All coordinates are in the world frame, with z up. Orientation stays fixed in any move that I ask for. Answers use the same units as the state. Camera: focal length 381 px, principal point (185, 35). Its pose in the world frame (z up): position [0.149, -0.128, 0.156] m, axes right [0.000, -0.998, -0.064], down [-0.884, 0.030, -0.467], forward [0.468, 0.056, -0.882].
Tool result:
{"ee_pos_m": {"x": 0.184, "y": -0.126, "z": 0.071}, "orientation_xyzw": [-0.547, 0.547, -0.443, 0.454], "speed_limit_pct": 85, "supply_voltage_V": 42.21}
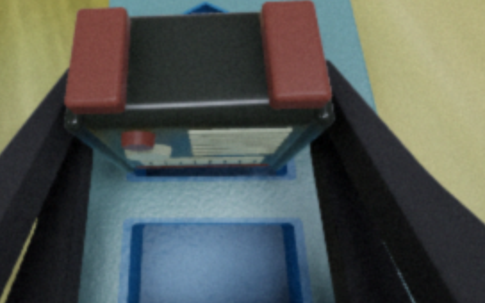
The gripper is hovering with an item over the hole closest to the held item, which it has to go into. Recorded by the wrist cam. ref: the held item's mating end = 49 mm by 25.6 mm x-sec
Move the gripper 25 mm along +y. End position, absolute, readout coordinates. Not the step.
{"x": 0.184, "y": -0.101, "z": 0.071}
